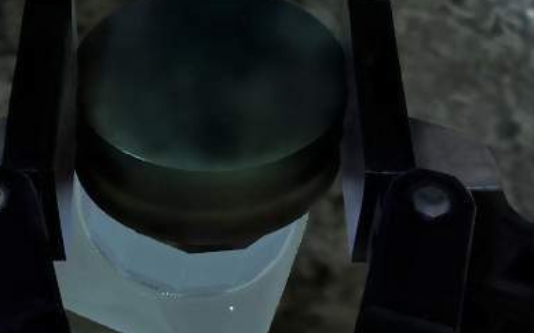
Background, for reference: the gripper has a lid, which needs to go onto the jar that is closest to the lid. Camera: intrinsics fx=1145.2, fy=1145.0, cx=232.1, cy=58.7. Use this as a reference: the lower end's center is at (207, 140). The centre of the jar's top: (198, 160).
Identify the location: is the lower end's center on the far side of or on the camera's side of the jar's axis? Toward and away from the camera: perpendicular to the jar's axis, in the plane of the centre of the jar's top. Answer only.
camera's side
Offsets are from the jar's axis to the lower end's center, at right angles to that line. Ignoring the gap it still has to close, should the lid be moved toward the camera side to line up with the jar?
No
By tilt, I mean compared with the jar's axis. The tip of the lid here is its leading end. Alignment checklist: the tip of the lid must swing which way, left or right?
left
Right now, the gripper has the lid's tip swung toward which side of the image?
Right
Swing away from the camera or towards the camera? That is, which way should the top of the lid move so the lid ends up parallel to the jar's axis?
towards
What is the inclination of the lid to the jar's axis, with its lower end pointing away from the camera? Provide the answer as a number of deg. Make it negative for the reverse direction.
-9.2
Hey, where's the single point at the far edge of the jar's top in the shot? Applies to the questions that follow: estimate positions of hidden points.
(225, 76)
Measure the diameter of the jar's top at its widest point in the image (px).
224
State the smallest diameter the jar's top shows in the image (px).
185
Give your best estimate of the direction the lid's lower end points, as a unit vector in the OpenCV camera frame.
[-0.02, 0.76, 0.64]
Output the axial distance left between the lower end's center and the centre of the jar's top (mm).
10.8
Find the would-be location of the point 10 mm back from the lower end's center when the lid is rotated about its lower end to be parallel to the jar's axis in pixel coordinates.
(219, 105)
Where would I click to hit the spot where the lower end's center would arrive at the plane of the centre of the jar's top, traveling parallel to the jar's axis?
(196, 175)
